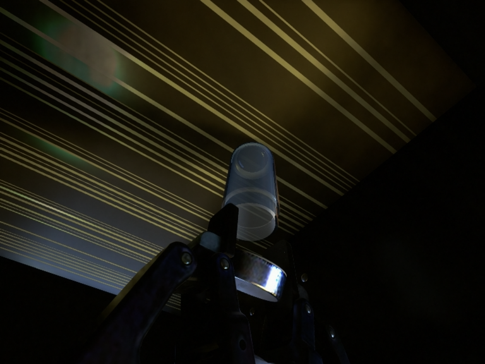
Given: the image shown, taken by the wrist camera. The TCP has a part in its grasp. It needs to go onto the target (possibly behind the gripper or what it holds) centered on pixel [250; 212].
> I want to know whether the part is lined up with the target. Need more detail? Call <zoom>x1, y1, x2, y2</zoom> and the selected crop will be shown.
<zoom>180, 170, 330, 320</zoom>
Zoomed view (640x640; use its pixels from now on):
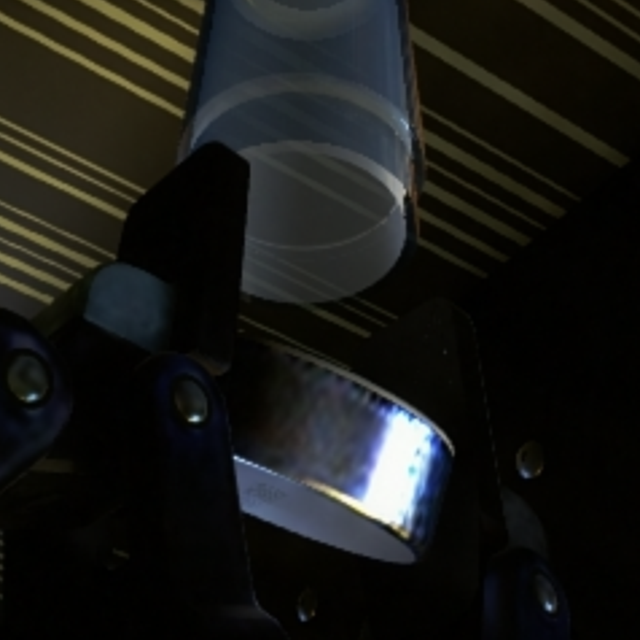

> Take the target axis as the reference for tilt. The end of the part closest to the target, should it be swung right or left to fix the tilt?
It should be swung left.

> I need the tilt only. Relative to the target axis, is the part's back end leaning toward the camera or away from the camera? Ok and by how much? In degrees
Away, 21 degrees

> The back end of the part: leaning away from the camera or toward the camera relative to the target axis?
Away
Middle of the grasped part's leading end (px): (295, 395)
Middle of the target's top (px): (299, 181)
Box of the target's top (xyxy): [180, 85, 421, 264]
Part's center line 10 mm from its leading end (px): (269, 468)
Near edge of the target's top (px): (303, 83)
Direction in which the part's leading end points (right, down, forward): [0.36, -0.79, 0.50]
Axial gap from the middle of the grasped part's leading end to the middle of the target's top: 42.2 mm
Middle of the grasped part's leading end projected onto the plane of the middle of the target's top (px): (302, 181)
